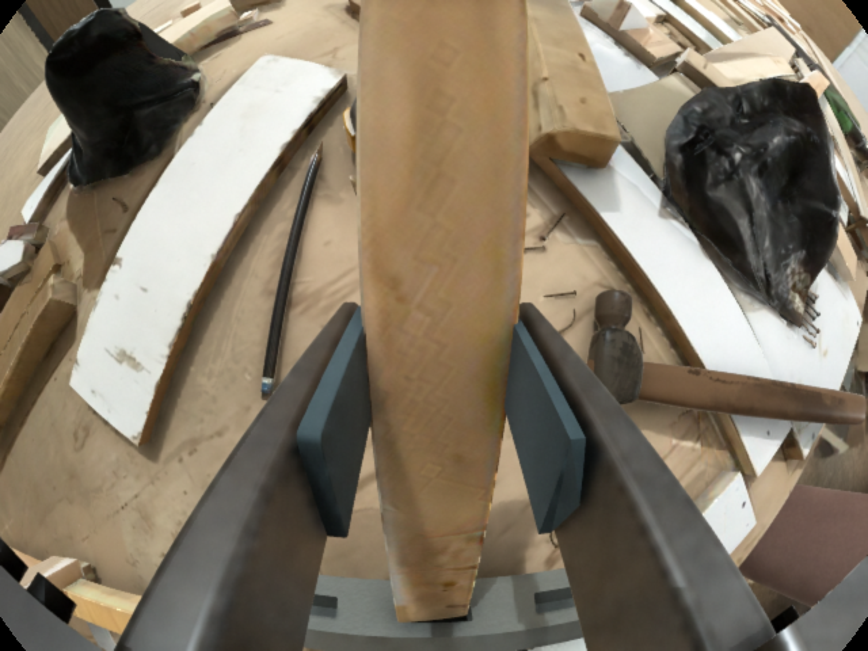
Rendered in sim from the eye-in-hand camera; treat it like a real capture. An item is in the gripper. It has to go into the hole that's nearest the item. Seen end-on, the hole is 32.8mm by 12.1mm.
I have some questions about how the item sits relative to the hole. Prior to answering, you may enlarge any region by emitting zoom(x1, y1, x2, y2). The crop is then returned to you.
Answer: zoom(330, 441, 540, 651)
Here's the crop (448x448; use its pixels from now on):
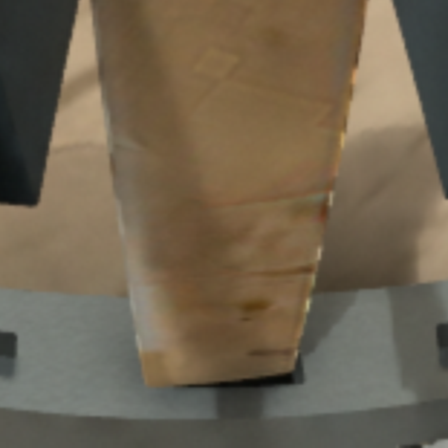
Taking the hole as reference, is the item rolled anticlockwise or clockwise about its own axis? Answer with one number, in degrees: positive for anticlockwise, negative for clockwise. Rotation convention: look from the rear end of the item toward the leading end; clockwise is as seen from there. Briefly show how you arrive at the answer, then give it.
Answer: Across its leading end, its midline runs from [143, 366] to [289, 351]
Matched to the hole, that would run from [143, 360] to [290, 358]
So it's rolled about 6° anticlockwise
Answer: 6
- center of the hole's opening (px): [228, 364]
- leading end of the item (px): [217, 360]
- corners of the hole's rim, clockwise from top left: [153, 341], [300, 338], [305, 384], [152, 387]
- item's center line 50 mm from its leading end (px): [218, 260]
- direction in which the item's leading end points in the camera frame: [-0.01, 0.92, 0.40]
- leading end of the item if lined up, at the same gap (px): [228, 362]
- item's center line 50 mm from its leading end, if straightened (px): [220, 264]
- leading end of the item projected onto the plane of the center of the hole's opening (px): [217, 362]
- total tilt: 1°
